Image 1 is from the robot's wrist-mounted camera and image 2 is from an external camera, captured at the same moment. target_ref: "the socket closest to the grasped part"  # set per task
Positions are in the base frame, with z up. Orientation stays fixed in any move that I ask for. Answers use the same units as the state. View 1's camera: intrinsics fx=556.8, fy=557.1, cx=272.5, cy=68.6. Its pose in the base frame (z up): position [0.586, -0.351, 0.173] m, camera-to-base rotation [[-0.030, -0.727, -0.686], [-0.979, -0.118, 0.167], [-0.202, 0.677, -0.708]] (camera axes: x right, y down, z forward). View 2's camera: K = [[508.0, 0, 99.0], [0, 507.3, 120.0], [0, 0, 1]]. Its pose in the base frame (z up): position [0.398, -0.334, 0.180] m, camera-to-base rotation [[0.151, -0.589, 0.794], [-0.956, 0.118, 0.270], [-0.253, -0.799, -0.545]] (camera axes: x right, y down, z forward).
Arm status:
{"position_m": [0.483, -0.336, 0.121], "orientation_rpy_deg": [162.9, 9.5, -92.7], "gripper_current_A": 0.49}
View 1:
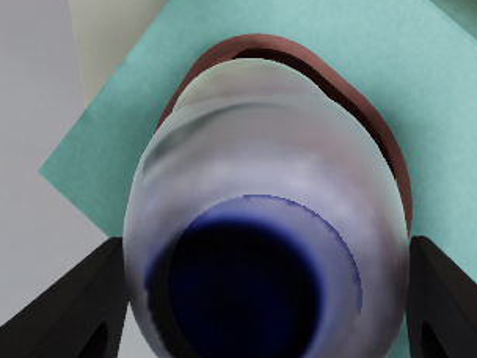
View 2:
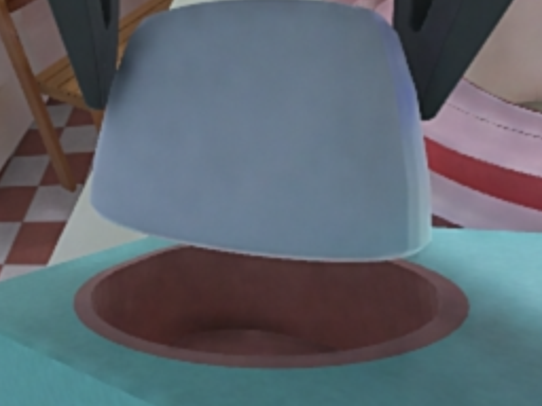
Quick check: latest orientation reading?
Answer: [162.9, 9.5, -92.7]
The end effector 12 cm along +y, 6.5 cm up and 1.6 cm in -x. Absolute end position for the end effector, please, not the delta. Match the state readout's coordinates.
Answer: [0.467, -0.216, 0.186]
